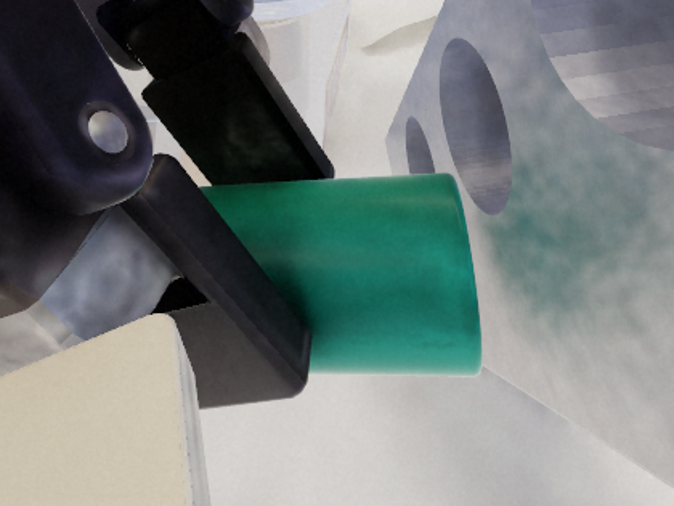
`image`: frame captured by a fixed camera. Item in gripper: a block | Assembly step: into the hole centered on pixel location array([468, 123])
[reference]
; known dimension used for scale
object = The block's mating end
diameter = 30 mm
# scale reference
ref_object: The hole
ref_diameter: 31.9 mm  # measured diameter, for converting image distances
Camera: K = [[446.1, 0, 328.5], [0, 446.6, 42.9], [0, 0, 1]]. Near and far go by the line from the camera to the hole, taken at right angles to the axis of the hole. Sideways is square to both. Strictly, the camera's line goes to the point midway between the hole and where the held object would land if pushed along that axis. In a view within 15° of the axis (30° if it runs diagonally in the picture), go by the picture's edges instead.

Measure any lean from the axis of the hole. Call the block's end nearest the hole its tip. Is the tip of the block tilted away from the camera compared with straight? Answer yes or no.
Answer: no
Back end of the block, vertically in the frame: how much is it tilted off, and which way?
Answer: 6.4°, up
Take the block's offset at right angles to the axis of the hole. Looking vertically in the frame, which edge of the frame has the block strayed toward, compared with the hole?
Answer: The bottom edge
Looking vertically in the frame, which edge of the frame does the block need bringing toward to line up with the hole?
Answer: The top edge
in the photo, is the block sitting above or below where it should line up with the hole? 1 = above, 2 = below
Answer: 2
